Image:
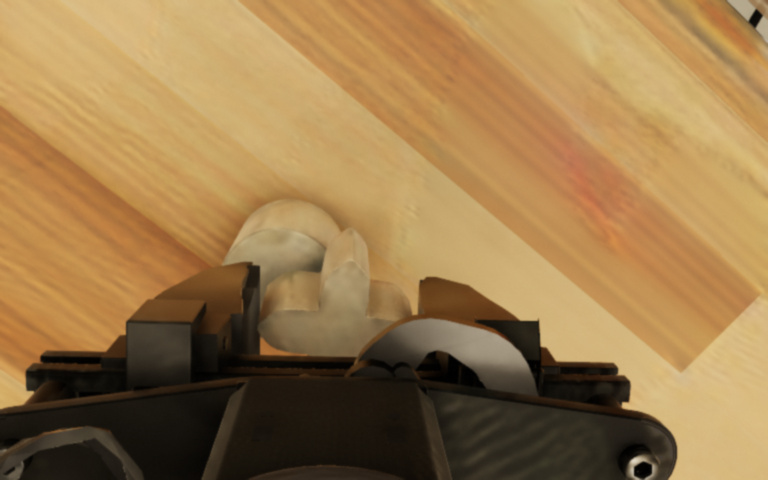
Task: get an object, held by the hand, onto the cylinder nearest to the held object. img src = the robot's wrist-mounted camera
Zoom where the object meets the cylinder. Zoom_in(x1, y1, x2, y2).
zoom_in(130, 80, 500, 450)
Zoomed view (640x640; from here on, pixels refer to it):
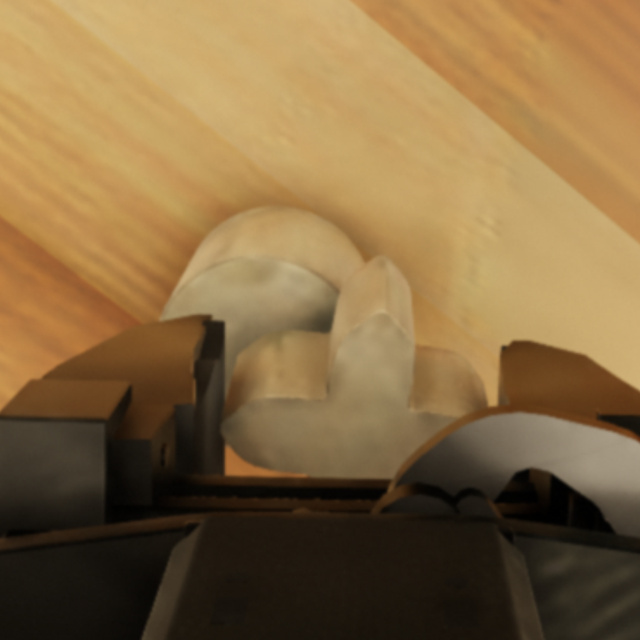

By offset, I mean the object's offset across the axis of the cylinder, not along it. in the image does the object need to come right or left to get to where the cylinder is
left

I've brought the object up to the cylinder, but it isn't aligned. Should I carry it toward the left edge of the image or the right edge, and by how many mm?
The left edge, 13.8 mm

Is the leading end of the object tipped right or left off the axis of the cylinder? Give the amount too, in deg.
1° left

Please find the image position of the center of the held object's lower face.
(361, 371)

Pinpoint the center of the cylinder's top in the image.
(260, 357)

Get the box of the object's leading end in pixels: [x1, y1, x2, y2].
[232, 249, 489, 488]

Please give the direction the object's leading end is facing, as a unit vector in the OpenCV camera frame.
[-0.04, -0.28, 0.96]

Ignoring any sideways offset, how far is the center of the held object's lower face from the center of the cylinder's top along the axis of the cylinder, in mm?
2.2 mm

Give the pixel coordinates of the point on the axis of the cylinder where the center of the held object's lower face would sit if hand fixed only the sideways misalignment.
(258, 362)

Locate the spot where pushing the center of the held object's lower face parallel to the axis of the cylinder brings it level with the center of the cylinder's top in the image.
(362, 366)
